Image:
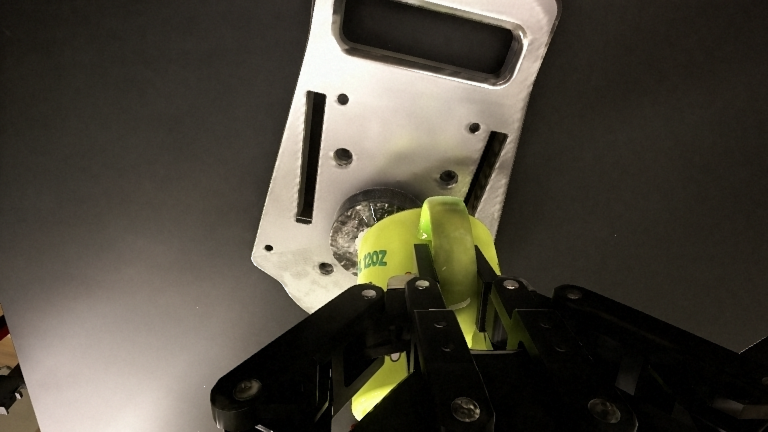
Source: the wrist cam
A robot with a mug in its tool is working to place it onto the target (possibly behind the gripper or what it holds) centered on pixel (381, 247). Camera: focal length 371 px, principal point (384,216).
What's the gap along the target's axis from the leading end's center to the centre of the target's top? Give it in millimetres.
11 mm
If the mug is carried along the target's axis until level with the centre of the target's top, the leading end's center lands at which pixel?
(424,241)
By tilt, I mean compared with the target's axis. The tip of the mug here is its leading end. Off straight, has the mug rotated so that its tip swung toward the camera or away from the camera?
Toward the camera
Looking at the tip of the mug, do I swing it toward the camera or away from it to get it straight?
Away
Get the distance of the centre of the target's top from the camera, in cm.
25.5 cm
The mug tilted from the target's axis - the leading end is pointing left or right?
left
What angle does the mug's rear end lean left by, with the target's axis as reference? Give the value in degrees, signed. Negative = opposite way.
-3
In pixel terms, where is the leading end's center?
(425,252)
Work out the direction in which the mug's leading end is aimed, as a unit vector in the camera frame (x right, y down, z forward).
[0.00, -0.74, 0.67]
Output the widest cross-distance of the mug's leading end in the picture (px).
135 px
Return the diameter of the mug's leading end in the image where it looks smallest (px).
81 px
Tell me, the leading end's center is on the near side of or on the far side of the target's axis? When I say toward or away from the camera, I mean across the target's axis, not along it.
near side
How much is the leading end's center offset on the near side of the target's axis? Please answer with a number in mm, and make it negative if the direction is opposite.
6
